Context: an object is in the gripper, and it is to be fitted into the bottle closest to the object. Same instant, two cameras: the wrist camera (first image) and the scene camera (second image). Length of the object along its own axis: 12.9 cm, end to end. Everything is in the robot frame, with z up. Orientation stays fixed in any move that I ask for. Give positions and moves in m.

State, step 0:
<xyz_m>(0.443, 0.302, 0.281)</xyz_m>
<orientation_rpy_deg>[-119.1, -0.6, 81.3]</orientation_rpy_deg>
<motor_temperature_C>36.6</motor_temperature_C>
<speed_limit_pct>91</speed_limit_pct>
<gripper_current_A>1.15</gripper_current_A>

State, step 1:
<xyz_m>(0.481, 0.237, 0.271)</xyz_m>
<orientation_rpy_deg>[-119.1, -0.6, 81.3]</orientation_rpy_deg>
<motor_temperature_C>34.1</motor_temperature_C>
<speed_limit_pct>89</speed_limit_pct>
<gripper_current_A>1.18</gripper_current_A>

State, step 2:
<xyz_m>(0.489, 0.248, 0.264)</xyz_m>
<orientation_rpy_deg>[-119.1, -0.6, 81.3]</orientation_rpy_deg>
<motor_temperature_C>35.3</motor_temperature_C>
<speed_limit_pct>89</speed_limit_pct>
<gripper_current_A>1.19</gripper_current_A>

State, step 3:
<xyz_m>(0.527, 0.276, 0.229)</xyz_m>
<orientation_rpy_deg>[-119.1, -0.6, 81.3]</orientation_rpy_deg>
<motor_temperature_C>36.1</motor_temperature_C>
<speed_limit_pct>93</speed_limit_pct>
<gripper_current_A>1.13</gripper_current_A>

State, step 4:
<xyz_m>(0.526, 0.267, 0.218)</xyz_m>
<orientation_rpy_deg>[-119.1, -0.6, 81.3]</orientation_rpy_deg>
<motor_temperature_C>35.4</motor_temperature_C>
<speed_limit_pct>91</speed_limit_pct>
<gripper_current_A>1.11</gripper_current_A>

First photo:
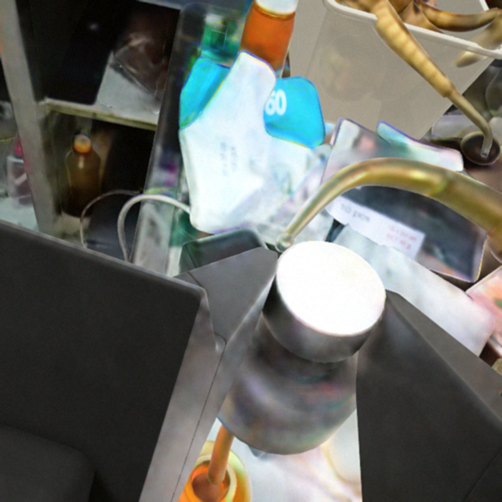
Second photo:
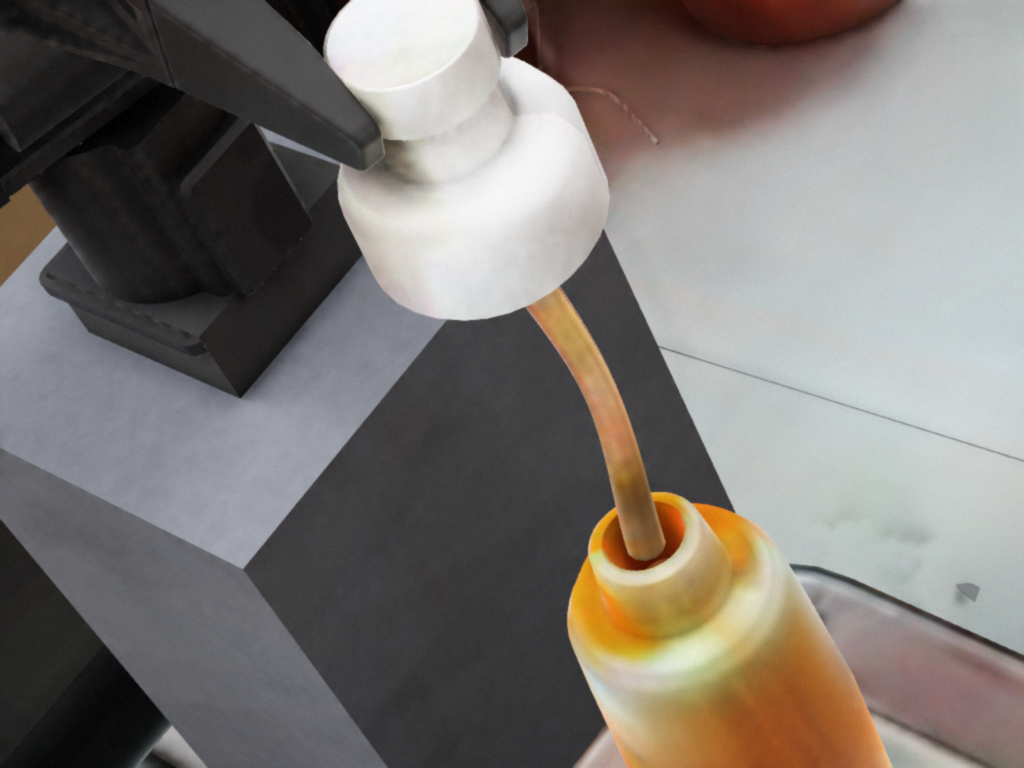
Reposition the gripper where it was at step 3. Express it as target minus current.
(0.001, 0.009, 0.011)
